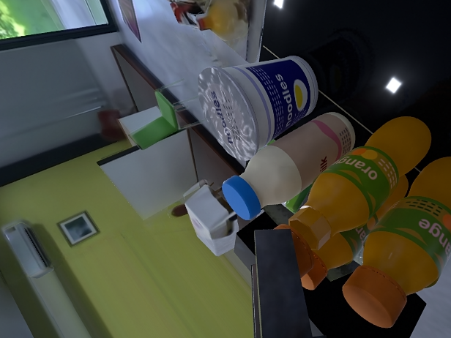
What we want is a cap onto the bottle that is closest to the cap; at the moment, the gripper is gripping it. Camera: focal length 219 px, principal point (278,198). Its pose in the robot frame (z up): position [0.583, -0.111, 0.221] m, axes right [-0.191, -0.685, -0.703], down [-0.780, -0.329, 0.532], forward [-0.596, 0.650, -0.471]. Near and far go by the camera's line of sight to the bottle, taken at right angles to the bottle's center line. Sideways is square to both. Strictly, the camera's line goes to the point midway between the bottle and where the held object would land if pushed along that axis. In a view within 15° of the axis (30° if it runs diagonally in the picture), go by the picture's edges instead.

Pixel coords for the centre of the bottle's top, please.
(302,234)
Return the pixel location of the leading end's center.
(294,246)
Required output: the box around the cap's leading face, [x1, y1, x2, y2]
[277, 223, 314, 269]
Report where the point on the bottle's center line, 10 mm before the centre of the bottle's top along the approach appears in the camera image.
(292,244)
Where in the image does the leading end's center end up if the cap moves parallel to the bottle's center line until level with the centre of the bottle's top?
(305,236)
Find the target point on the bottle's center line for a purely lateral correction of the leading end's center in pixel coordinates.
(291,245)
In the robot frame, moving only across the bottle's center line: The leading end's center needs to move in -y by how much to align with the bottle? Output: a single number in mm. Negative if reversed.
-2.7
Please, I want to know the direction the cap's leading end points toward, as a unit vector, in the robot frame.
[-0.11, -0.03, -0.99]
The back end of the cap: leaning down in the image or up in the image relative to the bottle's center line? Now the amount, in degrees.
up, 5 degrees
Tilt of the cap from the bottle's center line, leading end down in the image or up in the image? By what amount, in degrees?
down, 5 degrees
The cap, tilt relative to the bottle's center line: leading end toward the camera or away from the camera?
away
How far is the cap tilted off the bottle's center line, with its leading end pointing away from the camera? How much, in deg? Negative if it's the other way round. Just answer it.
+4
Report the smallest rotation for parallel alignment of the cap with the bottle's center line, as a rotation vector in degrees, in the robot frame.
[2, -7, 0]
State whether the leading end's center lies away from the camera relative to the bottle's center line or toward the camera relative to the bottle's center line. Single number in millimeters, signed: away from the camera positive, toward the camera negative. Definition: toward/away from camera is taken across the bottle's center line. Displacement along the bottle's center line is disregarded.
-1.8
